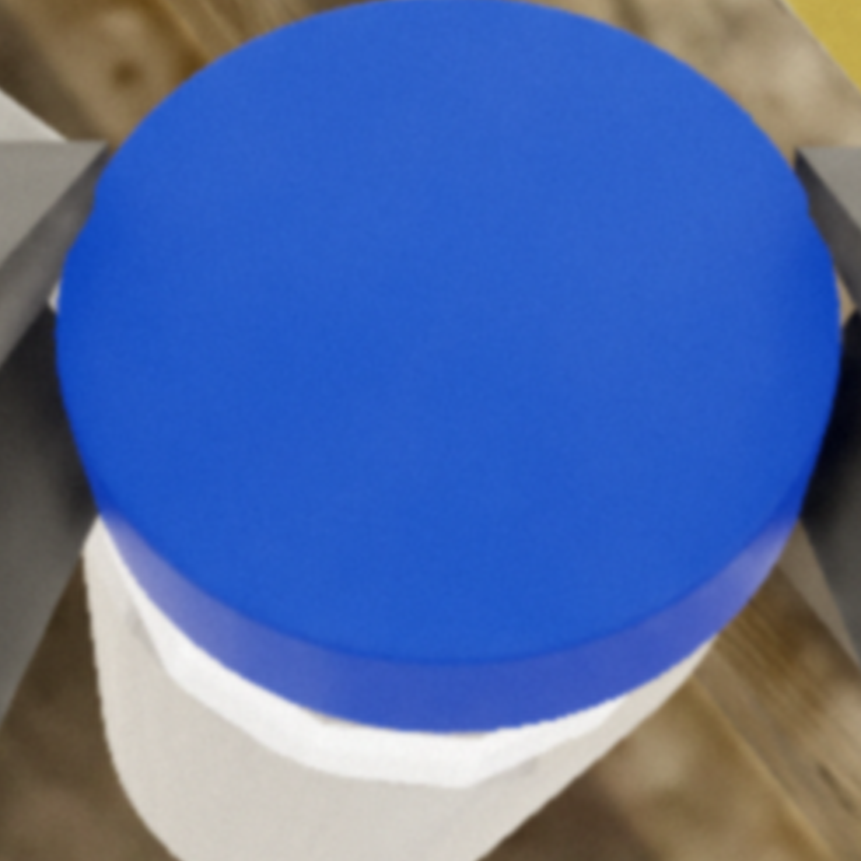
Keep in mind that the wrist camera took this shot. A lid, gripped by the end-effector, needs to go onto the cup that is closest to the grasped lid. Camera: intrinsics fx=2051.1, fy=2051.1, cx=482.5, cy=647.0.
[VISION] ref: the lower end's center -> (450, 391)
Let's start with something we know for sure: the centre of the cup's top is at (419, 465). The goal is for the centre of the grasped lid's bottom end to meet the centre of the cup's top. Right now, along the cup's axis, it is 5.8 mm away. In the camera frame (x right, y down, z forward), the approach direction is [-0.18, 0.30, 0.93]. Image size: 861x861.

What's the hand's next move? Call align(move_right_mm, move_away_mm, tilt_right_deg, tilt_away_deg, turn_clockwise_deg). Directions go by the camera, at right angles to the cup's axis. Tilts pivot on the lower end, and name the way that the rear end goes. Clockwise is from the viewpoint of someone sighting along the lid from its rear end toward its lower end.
align(-0.1, -2.8, 11, -2, 0)

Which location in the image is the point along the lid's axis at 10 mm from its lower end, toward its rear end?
(449, 302)

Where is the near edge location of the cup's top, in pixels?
(309, 741)

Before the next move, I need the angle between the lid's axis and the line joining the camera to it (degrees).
31 degrees

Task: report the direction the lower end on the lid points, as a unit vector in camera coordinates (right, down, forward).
[-0.01, 0.40, 0.92]

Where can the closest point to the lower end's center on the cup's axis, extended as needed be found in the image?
(433, 428)
